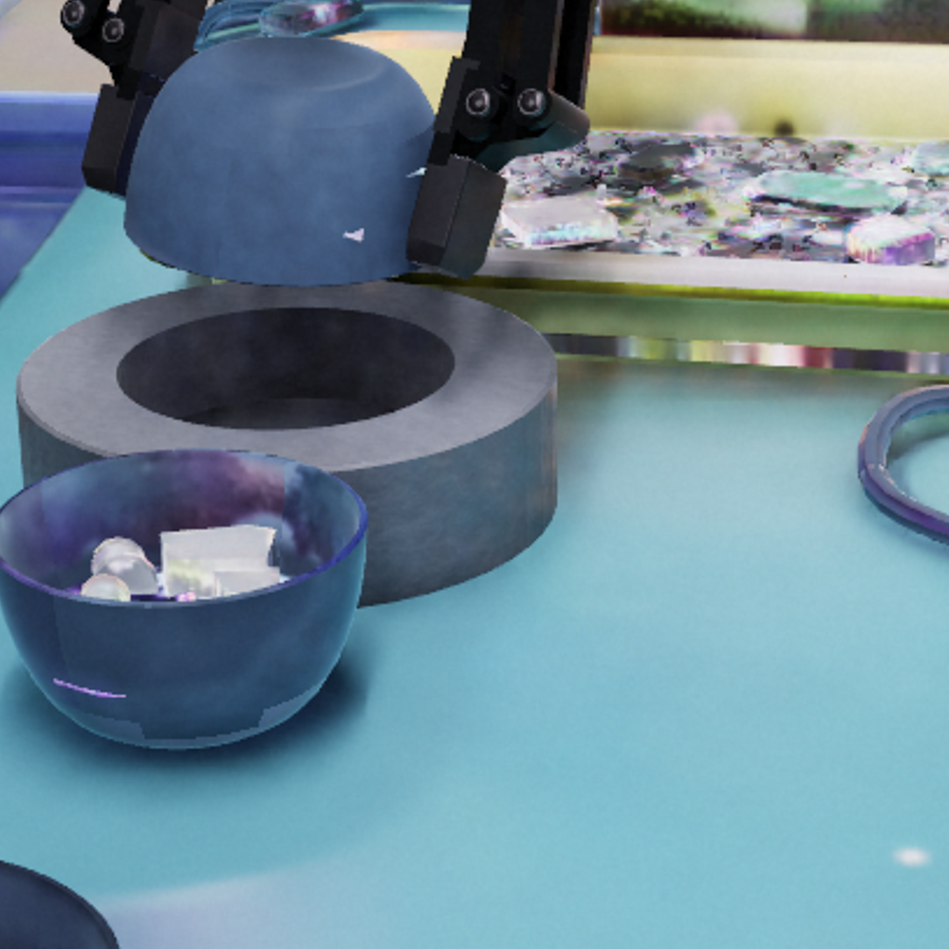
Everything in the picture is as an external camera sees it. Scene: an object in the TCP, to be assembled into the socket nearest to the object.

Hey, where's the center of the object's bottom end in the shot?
(289, 227)

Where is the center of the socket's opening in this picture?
(285, 365)

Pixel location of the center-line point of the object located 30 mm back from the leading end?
(294, 73)

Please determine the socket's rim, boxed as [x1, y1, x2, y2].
[116, 307, 454, 430]

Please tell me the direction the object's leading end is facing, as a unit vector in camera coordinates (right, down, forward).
[-0.02, 0.92, 0.40]

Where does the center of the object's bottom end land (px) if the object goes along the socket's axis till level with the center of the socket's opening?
(294, 358)

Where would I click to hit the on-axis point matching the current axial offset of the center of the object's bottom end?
(279, 234)

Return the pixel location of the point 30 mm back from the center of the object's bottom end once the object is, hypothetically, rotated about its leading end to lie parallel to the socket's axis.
(283, 71)

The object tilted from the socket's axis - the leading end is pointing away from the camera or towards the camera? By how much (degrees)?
away, 2°

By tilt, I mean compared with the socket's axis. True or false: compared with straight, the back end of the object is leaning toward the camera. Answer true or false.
true

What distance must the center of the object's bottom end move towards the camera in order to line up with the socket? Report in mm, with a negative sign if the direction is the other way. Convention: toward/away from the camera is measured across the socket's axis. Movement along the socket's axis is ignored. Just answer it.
3.5

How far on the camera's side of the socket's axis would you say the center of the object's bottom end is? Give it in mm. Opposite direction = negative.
-3.5

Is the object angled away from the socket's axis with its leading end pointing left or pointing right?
left
